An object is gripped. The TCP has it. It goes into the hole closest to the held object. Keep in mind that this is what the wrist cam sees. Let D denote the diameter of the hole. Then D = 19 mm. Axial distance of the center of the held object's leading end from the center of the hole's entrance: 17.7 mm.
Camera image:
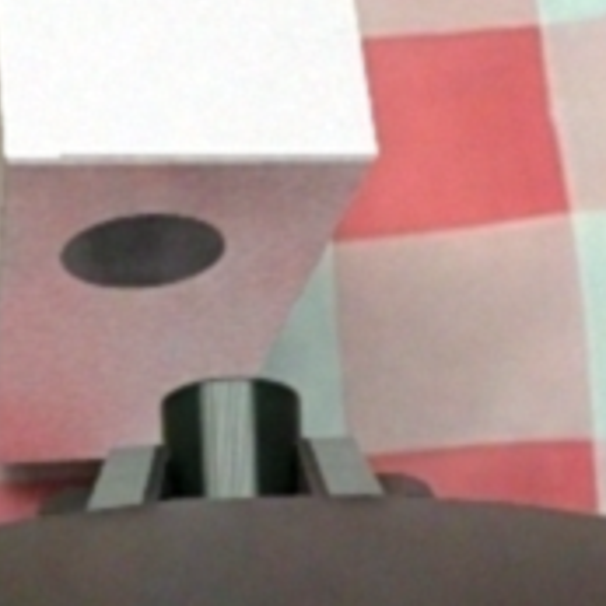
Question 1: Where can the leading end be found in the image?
(230,401)
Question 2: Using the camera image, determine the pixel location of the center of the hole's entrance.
(143,253)
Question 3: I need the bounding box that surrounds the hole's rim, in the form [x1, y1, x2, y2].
[60, 213, 226, 288]
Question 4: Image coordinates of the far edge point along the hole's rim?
(149,287)
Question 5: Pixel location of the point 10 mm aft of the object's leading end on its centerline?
(234,485)
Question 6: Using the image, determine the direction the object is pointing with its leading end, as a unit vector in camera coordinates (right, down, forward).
[-0.05, -0.96, 0.27]
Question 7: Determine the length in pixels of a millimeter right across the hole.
8.7
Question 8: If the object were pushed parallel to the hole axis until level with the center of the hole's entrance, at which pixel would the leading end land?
(213,259)
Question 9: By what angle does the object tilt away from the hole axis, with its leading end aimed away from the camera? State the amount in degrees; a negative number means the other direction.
0
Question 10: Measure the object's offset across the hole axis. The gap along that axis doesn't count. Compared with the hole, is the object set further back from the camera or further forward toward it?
Further back
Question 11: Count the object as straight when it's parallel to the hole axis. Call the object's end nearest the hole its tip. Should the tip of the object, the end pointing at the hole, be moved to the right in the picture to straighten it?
No
